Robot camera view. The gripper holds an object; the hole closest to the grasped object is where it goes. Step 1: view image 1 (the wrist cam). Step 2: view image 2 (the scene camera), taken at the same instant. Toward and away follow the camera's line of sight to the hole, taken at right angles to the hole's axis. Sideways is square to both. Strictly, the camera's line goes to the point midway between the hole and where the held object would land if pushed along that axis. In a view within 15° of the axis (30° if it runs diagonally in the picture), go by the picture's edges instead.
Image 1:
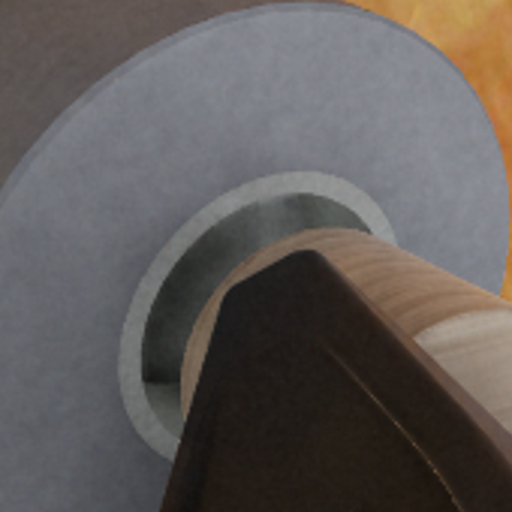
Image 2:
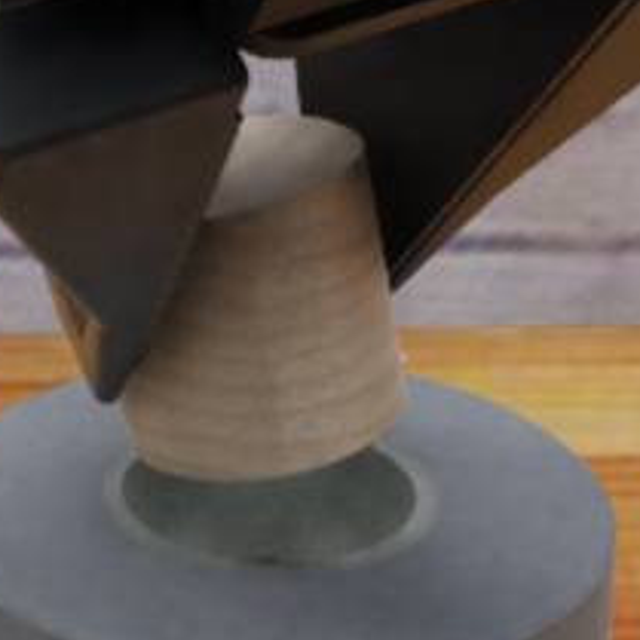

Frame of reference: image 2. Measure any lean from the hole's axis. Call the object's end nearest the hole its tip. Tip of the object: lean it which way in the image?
Left
